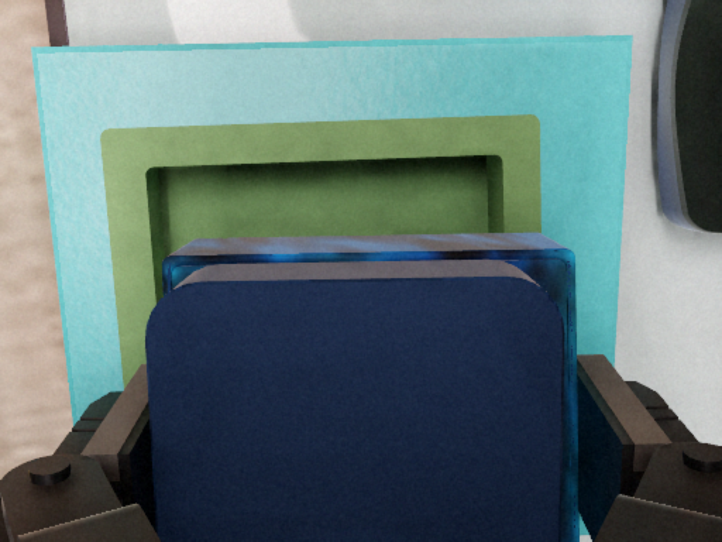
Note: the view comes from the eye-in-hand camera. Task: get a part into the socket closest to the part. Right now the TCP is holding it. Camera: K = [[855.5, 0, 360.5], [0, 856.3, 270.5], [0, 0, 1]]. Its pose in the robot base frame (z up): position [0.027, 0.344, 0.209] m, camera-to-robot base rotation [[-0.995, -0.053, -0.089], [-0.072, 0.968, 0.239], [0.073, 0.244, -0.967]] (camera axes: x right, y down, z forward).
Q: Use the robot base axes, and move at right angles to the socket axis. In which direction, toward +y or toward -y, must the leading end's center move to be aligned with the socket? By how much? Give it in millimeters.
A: 10 mm -y

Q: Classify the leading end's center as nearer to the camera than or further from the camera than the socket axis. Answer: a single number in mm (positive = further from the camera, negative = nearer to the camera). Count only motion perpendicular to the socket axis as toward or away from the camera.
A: 11

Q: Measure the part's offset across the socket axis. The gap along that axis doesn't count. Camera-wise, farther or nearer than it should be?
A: Farther

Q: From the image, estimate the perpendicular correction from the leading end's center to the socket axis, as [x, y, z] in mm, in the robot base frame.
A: [7.1, -9.7, 0.0]

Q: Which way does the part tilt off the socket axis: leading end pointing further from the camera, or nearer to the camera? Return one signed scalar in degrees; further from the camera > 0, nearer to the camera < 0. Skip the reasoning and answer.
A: 6

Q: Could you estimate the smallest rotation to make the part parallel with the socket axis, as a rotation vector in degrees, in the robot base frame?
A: [-5, -5, 0]

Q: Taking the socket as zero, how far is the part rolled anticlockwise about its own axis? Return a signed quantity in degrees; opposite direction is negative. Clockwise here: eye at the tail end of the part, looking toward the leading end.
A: -1

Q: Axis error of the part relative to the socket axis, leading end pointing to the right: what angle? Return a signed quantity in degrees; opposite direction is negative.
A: 3

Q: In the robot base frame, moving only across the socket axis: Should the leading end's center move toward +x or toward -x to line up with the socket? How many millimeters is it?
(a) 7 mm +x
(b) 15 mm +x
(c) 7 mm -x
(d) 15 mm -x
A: a

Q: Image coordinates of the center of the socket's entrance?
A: (338, 330)

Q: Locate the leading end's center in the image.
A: (375, 404)

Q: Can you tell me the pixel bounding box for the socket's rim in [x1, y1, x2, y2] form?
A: [144, 154, 515, 494]

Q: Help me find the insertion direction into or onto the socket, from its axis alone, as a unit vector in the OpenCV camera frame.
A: [-0.07, -0.24, 0.97]

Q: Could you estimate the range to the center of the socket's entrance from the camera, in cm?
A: 17.3 cm

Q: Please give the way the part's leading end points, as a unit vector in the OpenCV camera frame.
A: [0.00, -0.16, 0.99]

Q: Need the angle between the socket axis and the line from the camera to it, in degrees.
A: 18

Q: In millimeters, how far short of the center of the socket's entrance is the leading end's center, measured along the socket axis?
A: 14 mm

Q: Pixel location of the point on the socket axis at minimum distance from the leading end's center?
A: (342, 354)

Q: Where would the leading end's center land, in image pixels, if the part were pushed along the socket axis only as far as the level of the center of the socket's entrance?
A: (369, 377)
